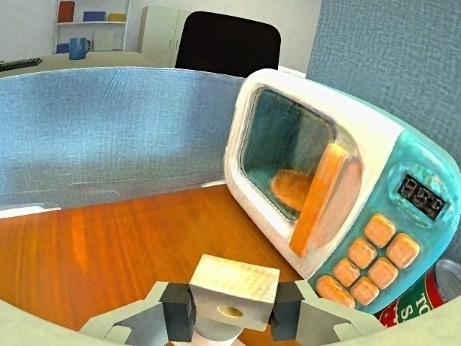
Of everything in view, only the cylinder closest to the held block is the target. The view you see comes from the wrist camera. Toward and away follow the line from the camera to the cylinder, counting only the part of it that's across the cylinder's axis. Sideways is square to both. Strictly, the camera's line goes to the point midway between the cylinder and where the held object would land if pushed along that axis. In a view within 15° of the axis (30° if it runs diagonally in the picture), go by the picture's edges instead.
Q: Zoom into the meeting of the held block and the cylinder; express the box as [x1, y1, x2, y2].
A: [130, 196, 280, 346]
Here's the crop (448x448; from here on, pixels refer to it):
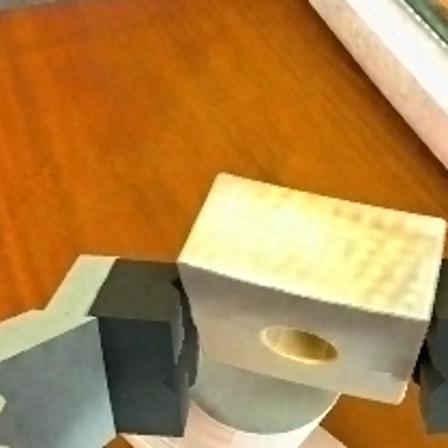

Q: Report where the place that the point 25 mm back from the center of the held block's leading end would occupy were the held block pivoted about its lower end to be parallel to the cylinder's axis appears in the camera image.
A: (358, 262)

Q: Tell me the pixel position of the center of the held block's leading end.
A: (312, 342)

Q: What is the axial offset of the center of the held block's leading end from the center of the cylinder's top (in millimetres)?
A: 12.5 mm

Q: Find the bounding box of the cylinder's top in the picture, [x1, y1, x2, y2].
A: [171, 279, 347, 436]

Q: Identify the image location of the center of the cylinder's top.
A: (261, 354)

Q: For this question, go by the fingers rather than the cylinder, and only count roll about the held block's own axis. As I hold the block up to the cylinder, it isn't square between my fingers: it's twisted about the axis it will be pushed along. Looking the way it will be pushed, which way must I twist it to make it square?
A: Counterclockwise

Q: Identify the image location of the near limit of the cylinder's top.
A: (220, 425)

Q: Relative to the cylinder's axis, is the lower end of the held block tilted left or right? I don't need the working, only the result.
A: Right

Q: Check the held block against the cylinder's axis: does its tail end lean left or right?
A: Left

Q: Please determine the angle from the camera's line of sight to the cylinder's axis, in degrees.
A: 24 deg
